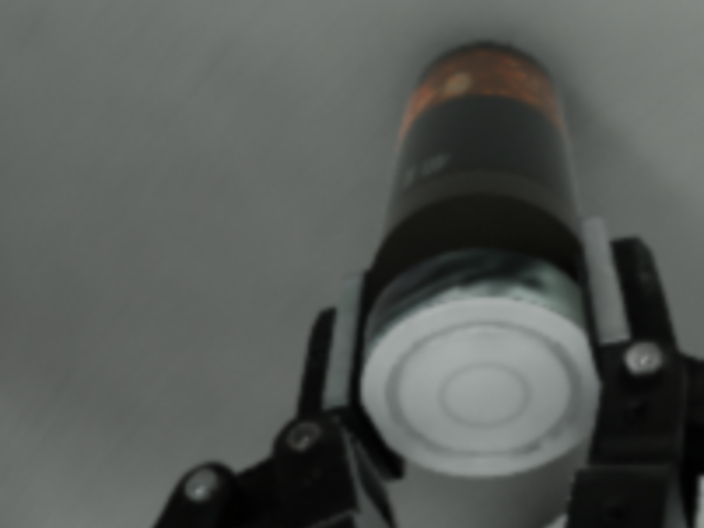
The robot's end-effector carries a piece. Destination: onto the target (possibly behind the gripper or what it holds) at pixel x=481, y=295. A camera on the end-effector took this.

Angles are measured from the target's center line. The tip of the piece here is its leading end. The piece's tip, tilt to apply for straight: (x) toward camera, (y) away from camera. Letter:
y
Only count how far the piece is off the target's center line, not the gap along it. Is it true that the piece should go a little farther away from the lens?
No
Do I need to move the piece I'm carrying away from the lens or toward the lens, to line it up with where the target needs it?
I need to move it toward the lens.
